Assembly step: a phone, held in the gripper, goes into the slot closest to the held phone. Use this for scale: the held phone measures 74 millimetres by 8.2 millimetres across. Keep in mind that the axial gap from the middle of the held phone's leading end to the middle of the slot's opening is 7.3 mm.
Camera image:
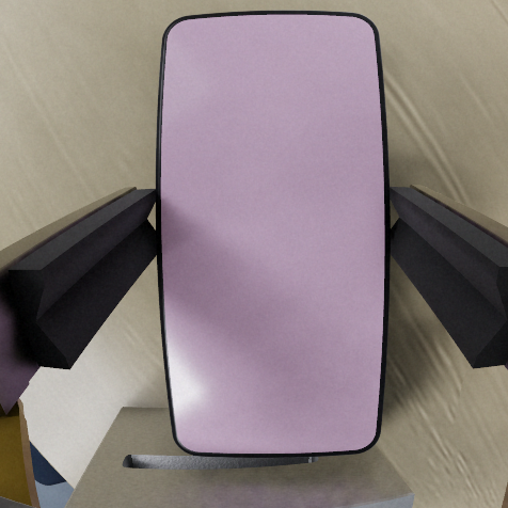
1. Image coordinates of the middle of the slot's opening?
(219, 461)
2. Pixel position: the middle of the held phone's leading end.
(276, 454)
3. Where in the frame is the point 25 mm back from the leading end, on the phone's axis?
(275, 393)
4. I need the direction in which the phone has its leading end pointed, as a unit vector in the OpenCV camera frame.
[0.01, 1.00, 0.10]
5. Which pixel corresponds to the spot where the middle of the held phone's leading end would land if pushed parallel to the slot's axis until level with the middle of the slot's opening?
(277, 470)
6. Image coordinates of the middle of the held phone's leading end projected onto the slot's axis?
(218, 446)
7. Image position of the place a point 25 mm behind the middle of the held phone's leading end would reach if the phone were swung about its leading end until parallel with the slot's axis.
(276, 392)
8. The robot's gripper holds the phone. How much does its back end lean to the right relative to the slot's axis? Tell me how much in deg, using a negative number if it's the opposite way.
-1
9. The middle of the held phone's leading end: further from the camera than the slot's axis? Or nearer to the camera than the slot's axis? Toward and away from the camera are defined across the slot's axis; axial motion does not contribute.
Nearer
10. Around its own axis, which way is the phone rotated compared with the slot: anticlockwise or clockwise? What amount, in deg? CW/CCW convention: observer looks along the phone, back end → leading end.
8° clockwise
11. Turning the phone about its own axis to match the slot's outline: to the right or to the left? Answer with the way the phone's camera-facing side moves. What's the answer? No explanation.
Right
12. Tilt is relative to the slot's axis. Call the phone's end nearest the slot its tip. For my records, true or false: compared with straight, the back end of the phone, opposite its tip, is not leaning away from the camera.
True
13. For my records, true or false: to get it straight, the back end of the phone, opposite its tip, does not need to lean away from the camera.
False
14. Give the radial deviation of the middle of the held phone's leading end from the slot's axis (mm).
22.5
